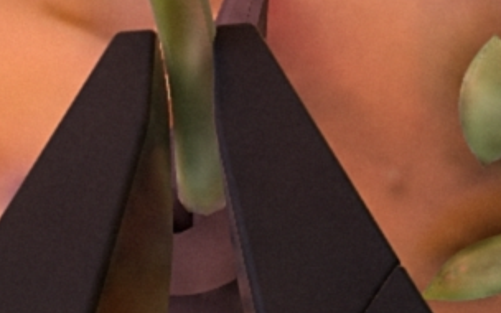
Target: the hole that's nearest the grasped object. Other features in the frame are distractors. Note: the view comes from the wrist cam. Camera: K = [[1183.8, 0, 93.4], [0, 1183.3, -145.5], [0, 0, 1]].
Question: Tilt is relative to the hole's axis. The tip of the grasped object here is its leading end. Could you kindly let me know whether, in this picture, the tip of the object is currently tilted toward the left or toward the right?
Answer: The tip is tilted toward the right.
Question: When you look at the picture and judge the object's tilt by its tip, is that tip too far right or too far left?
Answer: The tip is too far right.
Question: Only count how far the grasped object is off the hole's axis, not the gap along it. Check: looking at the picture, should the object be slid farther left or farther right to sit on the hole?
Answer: Farther left
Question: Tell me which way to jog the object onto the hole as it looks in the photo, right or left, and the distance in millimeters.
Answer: Left, 3 millimeters
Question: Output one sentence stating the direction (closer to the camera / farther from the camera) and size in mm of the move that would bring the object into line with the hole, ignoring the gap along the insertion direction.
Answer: Move it 3 mm farther from the camera.
